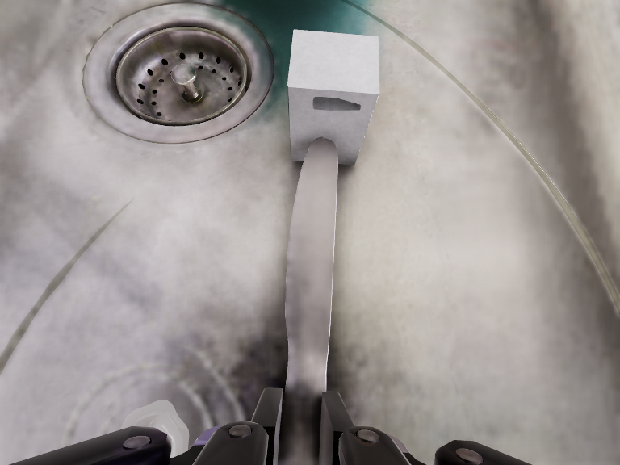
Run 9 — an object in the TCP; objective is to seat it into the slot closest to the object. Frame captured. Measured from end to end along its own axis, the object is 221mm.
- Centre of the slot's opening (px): [336, 104]
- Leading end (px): [323, 137]
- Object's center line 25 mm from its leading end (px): [320, 184]
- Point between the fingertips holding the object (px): [301, 420]
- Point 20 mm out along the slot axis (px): [335, 146]
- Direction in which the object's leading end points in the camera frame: [0.07, -0.94, 0.32]
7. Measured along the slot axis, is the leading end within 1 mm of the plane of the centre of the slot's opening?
Yes
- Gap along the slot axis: 0.0005 m
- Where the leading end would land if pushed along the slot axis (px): [323, 136]
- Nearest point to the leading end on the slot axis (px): [336, 105]
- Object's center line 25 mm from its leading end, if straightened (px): [320, 184]
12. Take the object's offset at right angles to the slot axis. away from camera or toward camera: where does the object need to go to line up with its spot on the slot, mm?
toward camera, 20.1 mm
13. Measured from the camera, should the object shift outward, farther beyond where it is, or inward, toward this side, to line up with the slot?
Inward
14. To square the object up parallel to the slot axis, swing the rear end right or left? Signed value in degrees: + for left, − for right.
-1
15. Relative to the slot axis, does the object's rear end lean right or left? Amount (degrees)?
Left, 1°
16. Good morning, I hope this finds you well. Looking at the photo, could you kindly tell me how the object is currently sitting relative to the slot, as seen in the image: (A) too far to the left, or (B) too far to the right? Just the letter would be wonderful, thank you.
A
